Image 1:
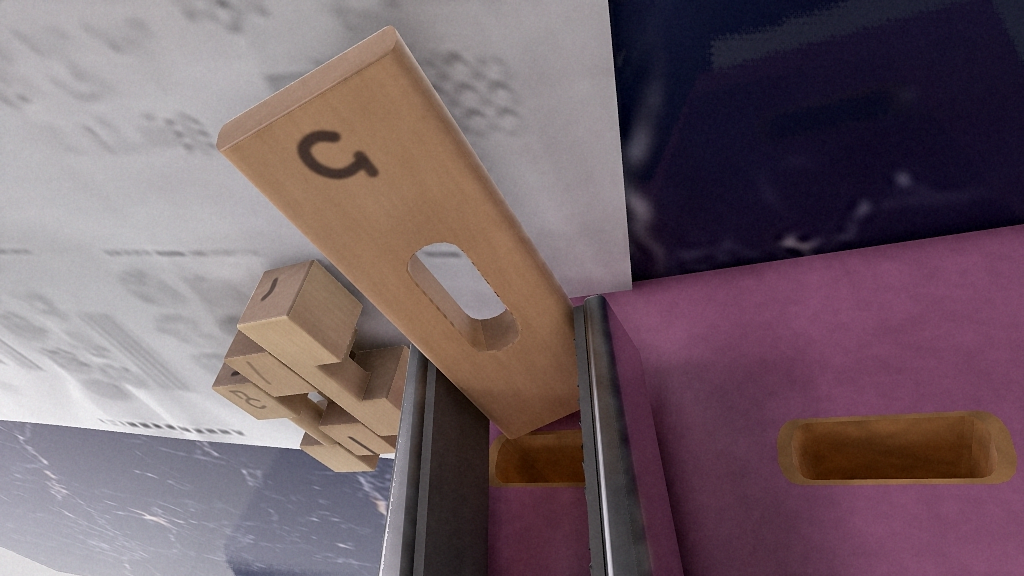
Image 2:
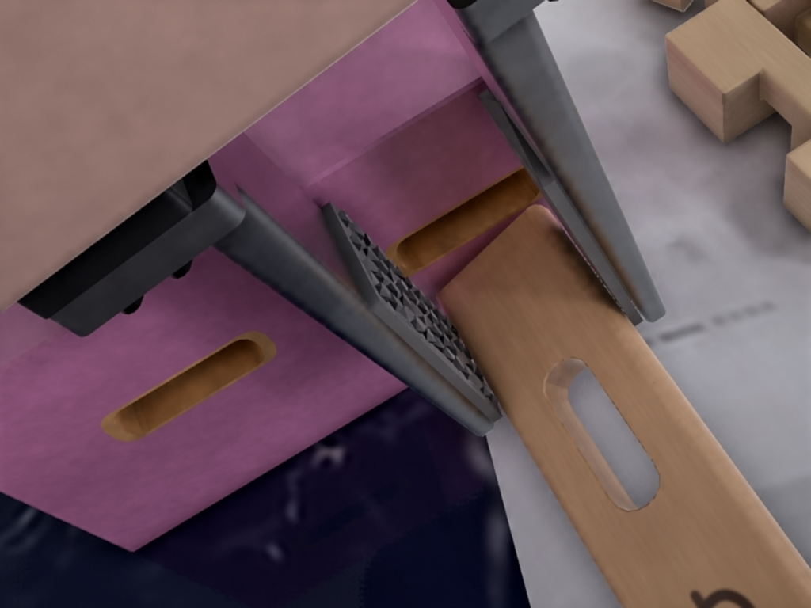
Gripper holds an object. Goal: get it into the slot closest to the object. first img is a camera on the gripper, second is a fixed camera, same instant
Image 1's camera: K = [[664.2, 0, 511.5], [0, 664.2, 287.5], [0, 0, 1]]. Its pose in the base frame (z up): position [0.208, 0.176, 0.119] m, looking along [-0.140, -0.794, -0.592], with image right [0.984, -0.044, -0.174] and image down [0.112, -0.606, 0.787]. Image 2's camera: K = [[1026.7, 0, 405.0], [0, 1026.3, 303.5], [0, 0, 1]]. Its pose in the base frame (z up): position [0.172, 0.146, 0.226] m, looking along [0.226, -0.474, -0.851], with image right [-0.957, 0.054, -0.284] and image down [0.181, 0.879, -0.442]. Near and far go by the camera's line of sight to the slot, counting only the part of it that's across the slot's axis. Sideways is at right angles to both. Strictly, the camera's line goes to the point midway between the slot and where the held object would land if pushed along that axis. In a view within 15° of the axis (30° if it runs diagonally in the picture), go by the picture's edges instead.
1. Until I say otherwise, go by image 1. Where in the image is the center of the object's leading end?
[559, 401]
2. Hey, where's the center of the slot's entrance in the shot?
[559, 457]
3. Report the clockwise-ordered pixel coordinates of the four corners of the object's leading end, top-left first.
[499, 411], [611, 359], [623, 391], [506, 443]
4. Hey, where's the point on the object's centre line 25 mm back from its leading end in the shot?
[512, 343]
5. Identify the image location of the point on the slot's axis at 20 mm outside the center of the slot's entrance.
[520, 414]
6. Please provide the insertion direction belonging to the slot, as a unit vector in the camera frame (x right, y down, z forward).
[0.43, 0.60, 0.67]
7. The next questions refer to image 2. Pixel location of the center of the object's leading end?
[492, 256]
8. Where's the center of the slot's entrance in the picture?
[469, 219]
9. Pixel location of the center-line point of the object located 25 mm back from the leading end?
[554, 349]
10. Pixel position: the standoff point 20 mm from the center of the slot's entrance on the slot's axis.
[519, 295]
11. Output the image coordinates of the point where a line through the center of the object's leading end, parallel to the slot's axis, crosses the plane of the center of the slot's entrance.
[487, 249]
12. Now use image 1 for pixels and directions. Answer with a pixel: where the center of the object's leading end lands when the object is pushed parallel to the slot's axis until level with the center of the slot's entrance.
[562, 406]
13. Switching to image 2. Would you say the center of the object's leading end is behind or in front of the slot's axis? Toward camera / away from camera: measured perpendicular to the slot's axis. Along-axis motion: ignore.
behind
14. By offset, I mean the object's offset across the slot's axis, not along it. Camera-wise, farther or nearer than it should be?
Farther
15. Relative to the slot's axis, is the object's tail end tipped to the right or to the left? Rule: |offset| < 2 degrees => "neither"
neither
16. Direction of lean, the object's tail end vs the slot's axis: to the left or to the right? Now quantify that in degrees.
0 degrees
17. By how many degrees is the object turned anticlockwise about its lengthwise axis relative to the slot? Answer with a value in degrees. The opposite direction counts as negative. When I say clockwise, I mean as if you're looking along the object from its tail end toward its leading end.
23
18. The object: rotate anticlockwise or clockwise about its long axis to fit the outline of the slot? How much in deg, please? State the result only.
23 degrees clockwise
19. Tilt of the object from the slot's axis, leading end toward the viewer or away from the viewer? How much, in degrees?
1 degree away
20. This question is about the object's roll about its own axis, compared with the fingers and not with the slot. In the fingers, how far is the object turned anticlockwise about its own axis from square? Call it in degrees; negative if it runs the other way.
15
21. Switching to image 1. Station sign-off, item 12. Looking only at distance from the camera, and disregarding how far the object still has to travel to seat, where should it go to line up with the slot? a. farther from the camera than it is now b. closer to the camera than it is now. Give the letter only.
b
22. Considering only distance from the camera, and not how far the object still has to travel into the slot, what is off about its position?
It is too far from the camera
